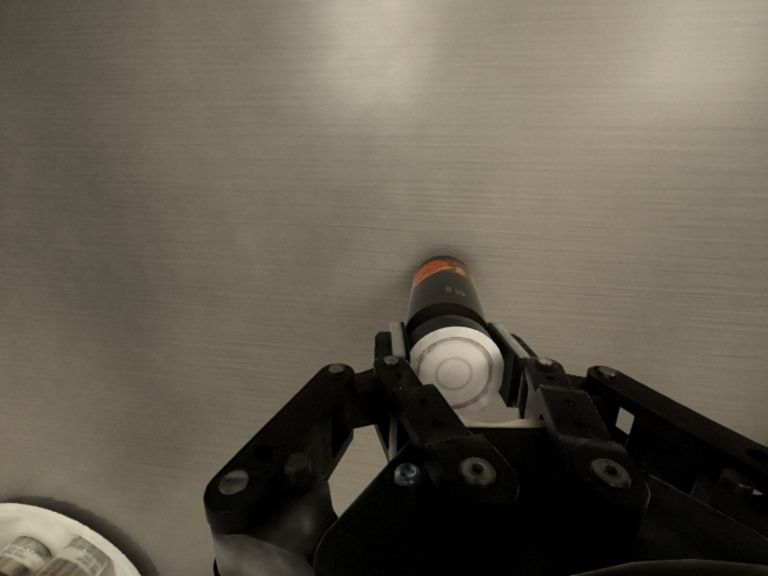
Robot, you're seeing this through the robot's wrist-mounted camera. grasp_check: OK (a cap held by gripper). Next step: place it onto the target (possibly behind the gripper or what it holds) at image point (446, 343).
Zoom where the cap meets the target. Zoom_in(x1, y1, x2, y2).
zoom_in(360, 240, 520, 400)
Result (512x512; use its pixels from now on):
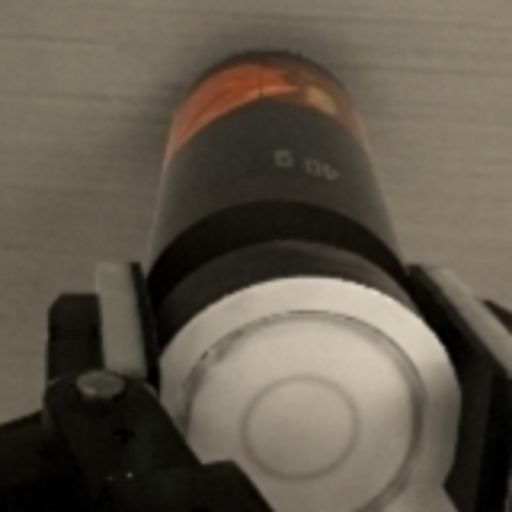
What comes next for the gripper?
Tilt the cap's rear end 9 deg left and 3 deg farther from the camera, pivoting on its leading end. Move the cap 2 mm closer to the camera. Then push it straight on.
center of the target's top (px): [275, 331]
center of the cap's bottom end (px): [282, 380]
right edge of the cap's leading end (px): [431, 366]
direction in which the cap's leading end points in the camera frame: [-0.01, -0.28, 0.96]
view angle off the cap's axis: 30 deg
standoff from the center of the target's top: 10 mm
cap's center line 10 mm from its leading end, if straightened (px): [284, 422]
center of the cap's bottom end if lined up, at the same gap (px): [277, 366]
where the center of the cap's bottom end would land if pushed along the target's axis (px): [279, 345]
